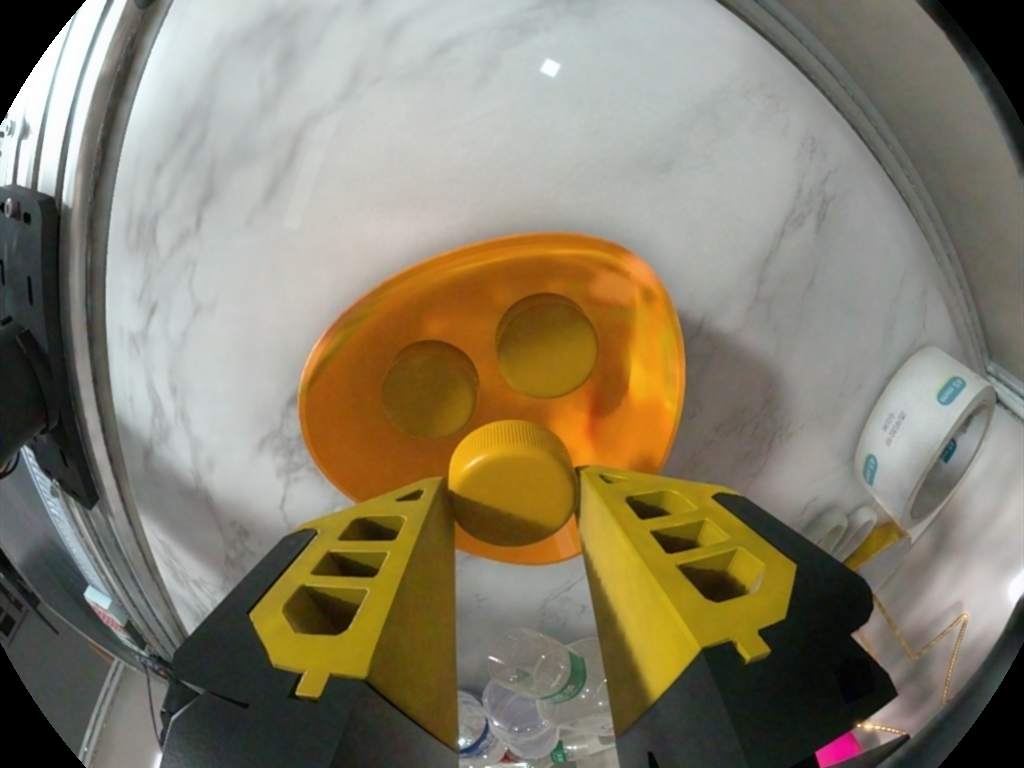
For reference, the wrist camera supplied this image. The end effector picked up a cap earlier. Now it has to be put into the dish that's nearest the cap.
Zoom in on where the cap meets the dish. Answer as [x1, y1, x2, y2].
[170, 0, 790, 620]
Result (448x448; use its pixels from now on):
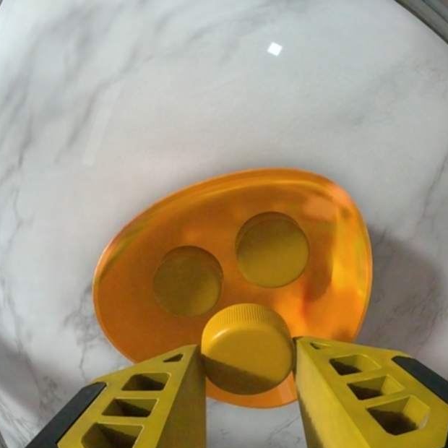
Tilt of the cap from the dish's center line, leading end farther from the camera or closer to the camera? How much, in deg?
6.0 deg farther
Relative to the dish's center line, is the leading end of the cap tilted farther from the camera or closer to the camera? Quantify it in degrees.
6.0 deg farther
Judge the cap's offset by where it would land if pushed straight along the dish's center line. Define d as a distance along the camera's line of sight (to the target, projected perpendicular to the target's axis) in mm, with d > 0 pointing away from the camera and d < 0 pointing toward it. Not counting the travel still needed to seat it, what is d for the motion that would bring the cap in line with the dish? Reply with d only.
-1.0
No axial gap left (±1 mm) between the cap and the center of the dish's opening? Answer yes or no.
No
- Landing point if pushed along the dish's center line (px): (244, 323)
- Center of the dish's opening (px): (244, 321)
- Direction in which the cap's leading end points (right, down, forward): [-0.06, -0.38, 0.92]
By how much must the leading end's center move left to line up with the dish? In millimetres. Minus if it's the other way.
0.2
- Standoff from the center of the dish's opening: 10.5 mm
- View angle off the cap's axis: 35.3 deg
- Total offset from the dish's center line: 1.0 mm
